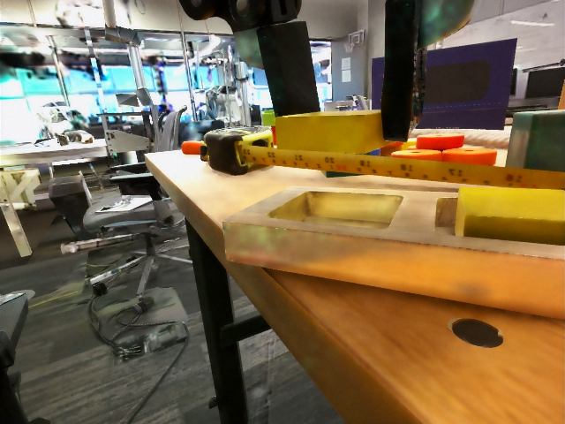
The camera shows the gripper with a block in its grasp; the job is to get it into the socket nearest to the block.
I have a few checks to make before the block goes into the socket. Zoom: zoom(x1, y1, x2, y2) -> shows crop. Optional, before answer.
zoom(240, 40, 460, 260)
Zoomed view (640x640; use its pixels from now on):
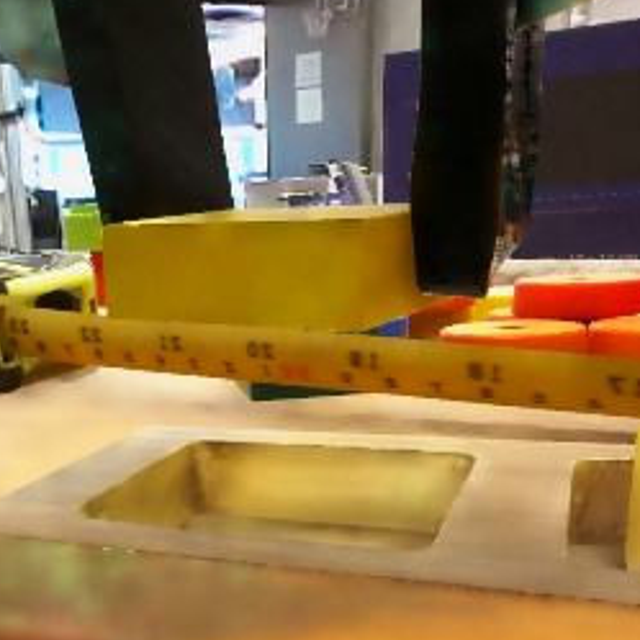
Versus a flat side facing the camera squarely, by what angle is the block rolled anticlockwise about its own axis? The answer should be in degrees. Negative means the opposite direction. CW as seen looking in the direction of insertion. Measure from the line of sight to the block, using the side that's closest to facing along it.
-29
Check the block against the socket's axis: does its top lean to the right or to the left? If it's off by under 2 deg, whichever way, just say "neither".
neither
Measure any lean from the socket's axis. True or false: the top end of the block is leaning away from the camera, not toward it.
False
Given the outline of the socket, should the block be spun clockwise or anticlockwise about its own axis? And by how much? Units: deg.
12 deg anticlockwise
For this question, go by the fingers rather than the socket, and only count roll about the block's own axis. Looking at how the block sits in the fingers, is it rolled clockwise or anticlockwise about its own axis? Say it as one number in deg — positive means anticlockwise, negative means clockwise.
-4
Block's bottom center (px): (283, 308)
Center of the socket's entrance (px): (284, 484)
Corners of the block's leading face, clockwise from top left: (105, 319), (226, 290), (462, 296), (366, 334)
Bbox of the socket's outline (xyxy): [62, 439, 478, 555]
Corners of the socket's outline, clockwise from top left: (62, 520), (194, 439), (478, 453), (429, 555)
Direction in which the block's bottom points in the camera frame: [0.06, 0.94, 0.34]
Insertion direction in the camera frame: [0.07, 0.95, 0.29]
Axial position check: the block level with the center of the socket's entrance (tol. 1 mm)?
No
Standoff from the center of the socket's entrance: 20.6 mm
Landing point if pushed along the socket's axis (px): (286, 479)
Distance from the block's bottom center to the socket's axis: 2.4 mm
